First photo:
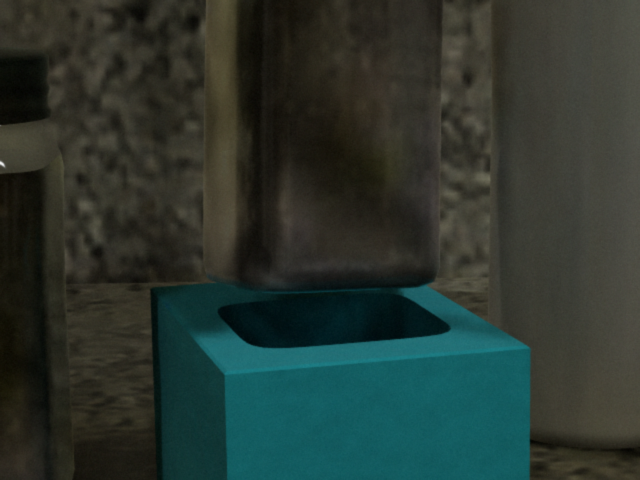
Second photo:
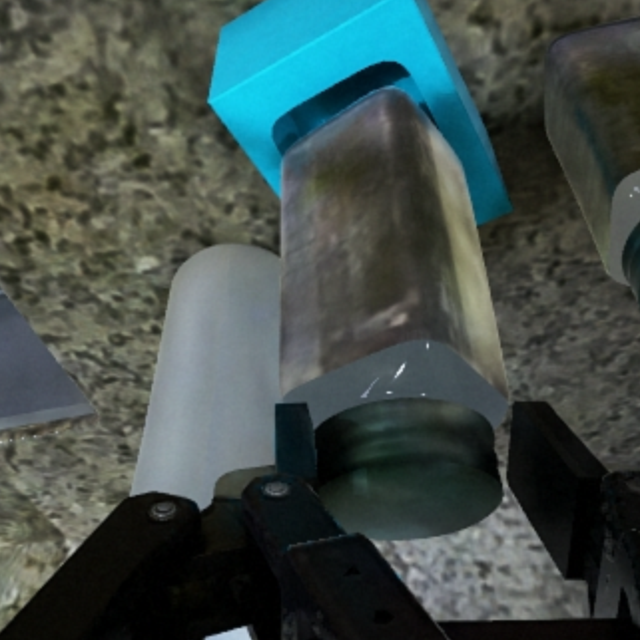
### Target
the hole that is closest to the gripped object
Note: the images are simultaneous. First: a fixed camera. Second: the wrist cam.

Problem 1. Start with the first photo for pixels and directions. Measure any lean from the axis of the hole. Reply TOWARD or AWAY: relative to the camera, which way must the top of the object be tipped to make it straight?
TOWARD
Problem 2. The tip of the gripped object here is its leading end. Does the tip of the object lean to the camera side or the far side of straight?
It leans to the camera side, by 7°.
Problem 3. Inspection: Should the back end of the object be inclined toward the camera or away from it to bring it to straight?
The back end should be inclined 7° toward the camera.
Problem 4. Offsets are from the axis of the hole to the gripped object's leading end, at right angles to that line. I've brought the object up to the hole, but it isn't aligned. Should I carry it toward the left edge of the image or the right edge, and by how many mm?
The right edge, 3 mm
